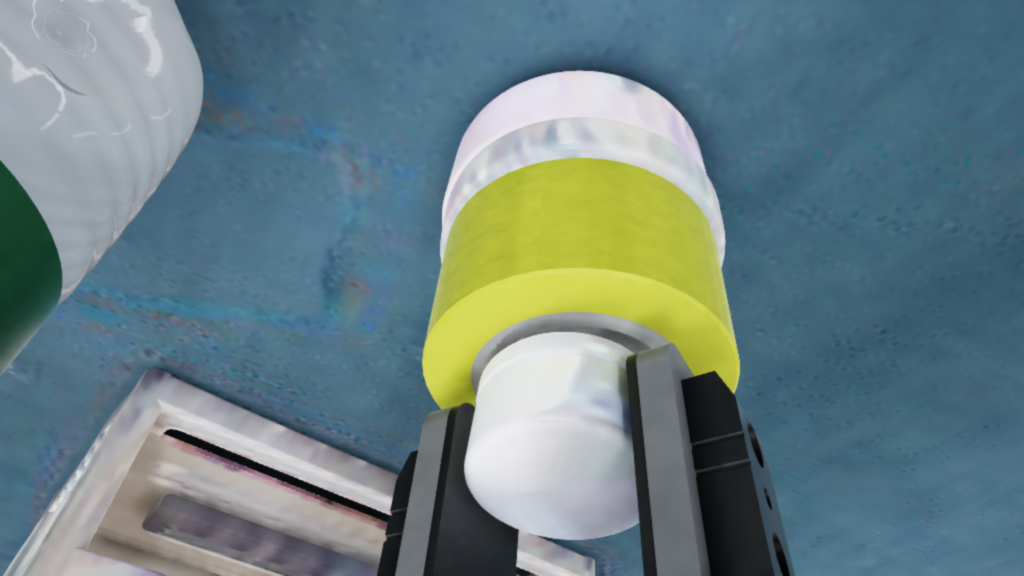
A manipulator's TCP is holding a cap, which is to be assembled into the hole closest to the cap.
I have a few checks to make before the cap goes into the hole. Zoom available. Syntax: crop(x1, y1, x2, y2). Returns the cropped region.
crop(280, 150, 690, 560)
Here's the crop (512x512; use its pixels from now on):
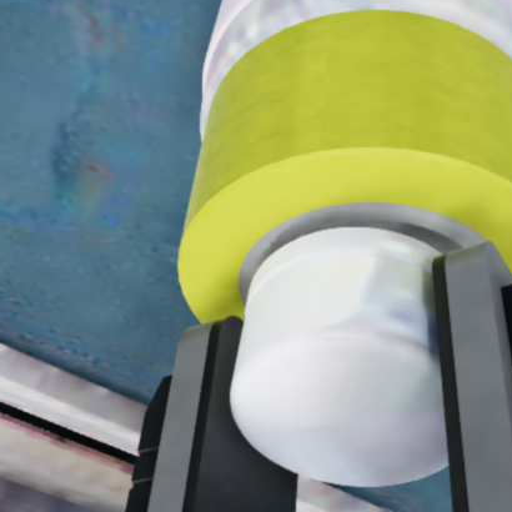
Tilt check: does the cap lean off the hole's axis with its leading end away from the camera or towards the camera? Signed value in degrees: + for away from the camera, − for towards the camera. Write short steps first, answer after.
If it were straight, the cap would be seen about 54° from end-on
It's seen about 48° from end-on
Its rear end leans 54 - 48 = 6° towards the camera, so its leading end points away from the camera
Answer: 6
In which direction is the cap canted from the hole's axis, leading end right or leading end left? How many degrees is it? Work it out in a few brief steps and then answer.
Leading end at (359, 303)
10 mm back along its center line: (356, 362)
If it were straight, that would be at (357, 367)
The difference has a component of 1.9 px left
At about 7.84 px/mm, that's 1.9 / 7.84 = 0.2 mm
Its rear end leans asin(0.2 / 10) = 1° that way, so its leading end points right
Answer: 1° right
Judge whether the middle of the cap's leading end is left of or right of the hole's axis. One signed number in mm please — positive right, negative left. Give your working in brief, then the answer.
Leading end at (359, 303), hole at (371, 291)
Gap along the axis ≈ 5.4 mm
Pushed straight in, it lands at (360, 272)
Its miss has a component of 11.7 px left
Scale that way ≈ 7.04 px/mm
Offset = 11.7 / 7.04 = 1.7 mm
Answer: -1.7
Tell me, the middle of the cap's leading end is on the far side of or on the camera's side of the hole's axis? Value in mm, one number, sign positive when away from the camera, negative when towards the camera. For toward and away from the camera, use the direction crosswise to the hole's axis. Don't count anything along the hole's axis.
-4.4
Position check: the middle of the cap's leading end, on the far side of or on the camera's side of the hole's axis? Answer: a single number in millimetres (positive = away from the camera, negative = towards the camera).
-4.4
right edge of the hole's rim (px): (484, 294)
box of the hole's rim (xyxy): [262, 219, 484, 351]
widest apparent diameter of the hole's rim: 223 px
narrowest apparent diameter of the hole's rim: 132 px
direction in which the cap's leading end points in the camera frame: [0.10, -0.64, 0.76]
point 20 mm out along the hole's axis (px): (370, 417)
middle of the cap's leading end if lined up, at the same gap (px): (371, 322)
